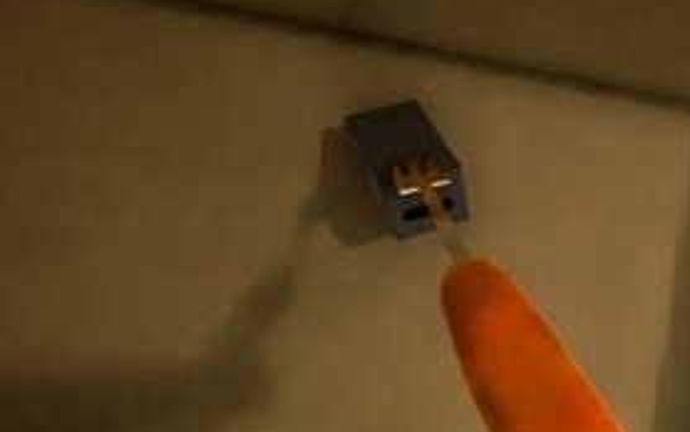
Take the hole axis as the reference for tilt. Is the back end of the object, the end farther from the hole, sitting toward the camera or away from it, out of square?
Toward the camera
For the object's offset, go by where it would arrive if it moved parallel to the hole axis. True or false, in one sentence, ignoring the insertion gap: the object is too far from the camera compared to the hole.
False, it is not too far from the camera.
